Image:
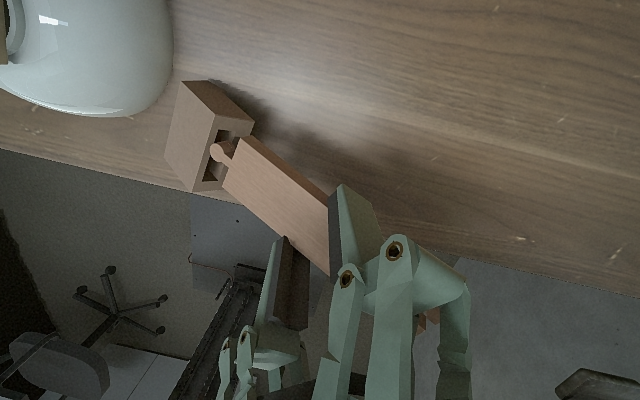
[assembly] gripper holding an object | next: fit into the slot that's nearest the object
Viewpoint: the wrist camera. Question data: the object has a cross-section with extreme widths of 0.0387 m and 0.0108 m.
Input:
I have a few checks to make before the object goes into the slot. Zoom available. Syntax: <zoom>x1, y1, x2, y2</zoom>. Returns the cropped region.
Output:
<zoom>120, 50, 400, 330</zoom>
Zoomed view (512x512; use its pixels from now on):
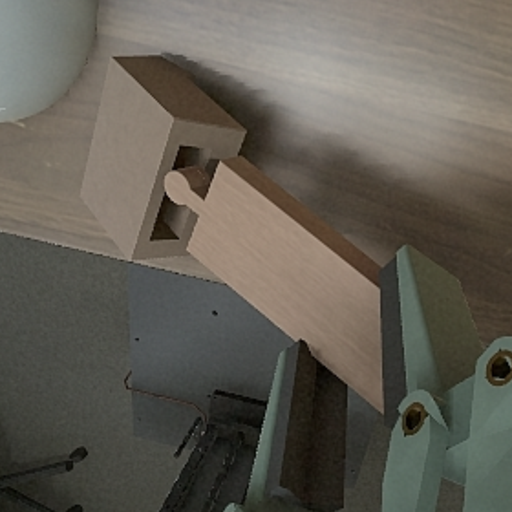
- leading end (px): (176, 175)
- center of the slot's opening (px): (179, 196)
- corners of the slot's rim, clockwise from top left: (179, 144), (212, 149), (180, 239), (149, 241)
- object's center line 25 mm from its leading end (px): (229, 218)
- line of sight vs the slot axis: 45.1°
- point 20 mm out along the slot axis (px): (208, 227)
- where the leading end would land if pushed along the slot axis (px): (172, 170)

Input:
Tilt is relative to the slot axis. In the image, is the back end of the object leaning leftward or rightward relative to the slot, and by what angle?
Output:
Rightward, 7.4°

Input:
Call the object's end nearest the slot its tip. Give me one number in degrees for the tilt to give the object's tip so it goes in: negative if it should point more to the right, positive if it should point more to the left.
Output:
-7.4°

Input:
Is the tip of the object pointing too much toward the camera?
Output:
Yes

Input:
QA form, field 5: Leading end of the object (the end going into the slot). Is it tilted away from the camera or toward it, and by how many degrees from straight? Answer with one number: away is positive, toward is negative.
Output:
-15.7°

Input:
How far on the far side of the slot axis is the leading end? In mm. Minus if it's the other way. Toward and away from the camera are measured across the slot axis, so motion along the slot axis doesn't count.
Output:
-11

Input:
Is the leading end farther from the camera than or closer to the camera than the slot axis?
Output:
closer

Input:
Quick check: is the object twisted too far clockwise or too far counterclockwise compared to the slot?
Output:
counterclockwise

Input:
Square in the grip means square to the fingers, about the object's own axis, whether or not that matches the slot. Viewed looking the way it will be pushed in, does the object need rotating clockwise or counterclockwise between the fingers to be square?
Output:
clockwise

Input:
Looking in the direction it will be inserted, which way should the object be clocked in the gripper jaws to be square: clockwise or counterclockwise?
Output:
Clockwise
